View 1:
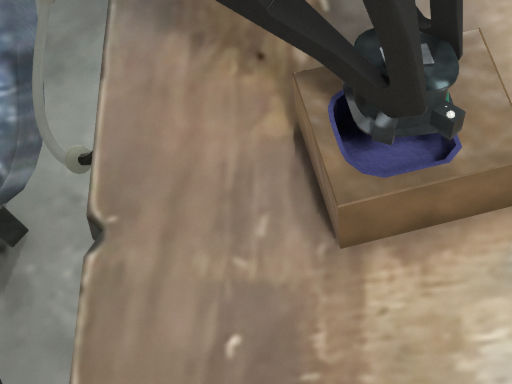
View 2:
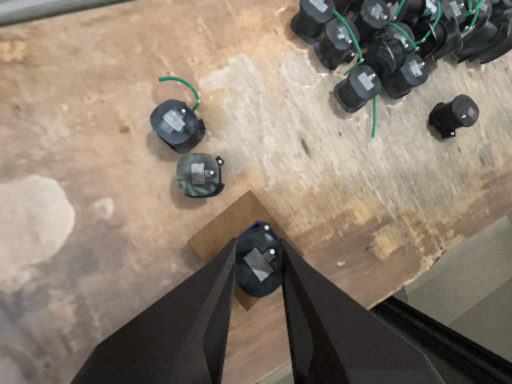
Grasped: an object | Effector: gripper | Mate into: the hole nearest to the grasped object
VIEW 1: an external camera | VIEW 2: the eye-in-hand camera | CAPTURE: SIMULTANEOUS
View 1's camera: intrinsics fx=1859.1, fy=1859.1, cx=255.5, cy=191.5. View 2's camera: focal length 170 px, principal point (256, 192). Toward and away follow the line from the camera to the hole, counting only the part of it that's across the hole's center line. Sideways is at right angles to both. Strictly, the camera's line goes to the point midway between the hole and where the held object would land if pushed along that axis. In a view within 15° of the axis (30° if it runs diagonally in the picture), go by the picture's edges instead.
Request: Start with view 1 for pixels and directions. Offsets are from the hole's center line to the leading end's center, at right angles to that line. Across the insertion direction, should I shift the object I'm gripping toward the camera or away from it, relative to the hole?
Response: I should shift it away from the camera.

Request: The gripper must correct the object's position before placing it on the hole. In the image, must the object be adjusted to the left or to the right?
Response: To the left

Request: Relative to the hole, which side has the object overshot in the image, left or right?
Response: Right

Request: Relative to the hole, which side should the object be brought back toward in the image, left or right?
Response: Left

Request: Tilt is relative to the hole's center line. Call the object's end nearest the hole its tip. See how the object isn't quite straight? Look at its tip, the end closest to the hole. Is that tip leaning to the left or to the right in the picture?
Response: Left

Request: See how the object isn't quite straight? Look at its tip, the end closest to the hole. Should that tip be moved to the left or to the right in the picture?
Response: Right

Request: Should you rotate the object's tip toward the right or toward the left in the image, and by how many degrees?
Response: Toward the right, 9°

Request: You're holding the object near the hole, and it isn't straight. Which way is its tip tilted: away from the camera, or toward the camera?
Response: toward

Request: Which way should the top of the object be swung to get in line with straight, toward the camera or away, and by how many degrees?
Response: Toward the camera, 7°

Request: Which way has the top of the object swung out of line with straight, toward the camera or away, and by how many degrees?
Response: Away from the camera, 7°
